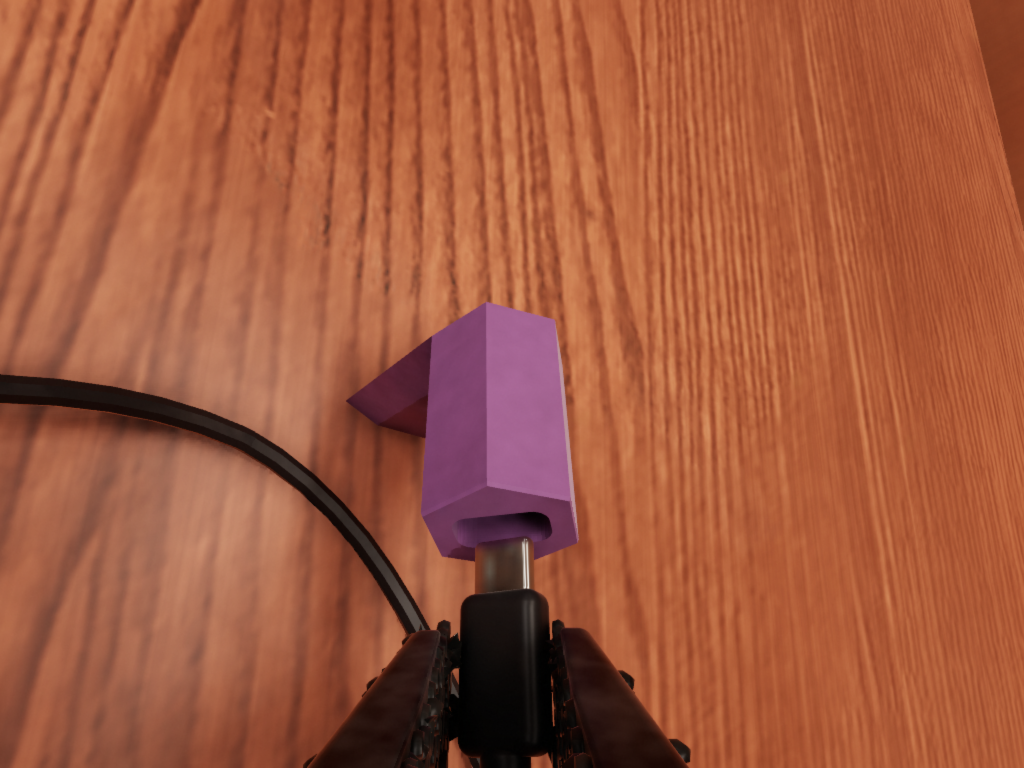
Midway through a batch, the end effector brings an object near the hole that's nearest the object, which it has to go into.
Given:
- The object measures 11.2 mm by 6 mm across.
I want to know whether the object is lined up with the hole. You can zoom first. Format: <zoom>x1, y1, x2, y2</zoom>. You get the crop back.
<zoom>290, 348, 710, 768</zoom>
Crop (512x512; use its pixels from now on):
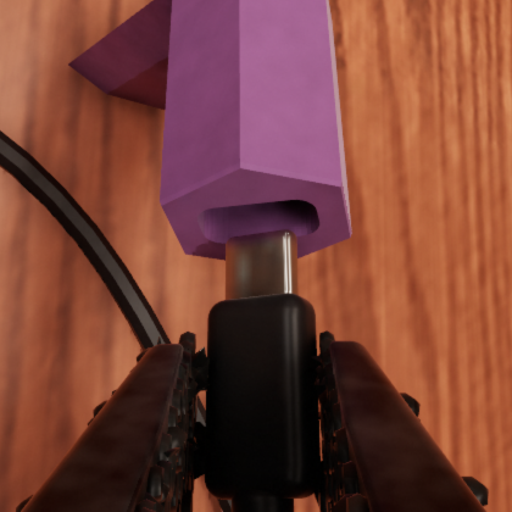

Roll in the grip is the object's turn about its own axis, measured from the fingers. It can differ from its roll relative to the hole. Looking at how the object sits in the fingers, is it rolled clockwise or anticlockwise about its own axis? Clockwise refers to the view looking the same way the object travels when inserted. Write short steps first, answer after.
Across its leading end, its midline runs from (227, 238) to (295, 228)
Square in the fingers, that would run from (223, 234) to (298, 233)
So it's rolled about 25° anticlockwise
Answer: anticlockwise

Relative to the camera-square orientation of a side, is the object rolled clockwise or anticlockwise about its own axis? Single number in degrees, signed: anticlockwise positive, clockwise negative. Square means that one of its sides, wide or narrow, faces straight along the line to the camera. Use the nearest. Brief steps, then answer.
Across its leading end, its midline runs from (227, 238) to (295, 228)
Square to the camera, that would run from (223, 234) to (298, 233)
So it's rolled about 25° anticlockwise
Answer: +25

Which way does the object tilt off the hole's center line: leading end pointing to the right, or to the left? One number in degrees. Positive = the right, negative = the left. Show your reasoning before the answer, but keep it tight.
Leading end at (260, 233)
20 mm back along its center line: (262, 431)
If it were straight, that would be at (264, 421)
The difference has a component of 2.6 px to the left
At about 10.28 px/mm, that's 2.6 / 10.28 = 0.3 mm
Its tail end leans asin(0.3 / 20) = 1° that way, so its leading end points to the right
Answer: +1

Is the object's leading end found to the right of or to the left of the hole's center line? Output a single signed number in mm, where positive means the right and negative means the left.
+0.2

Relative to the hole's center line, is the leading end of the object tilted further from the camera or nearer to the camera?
nearer

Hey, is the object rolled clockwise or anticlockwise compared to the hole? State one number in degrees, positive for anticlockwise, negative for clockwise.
+16

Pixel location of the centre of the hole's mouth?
(258, 222)

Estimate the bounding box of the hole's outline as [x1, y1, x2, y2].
[198, 199, 319, 243]

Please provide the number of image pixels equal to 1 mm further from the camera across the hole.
4.5

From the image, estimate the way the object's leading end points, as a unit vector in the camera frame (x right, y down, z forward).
[-0.01, -0.88, 0.47]

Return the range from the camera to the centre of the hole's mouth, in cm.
10.2 cm

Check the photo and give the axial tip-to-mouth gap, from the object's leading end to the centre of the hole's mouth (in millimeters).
1.4 mm

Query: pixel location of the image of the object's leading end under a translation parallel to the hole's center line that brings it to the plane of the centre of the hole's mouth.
(260, 222)
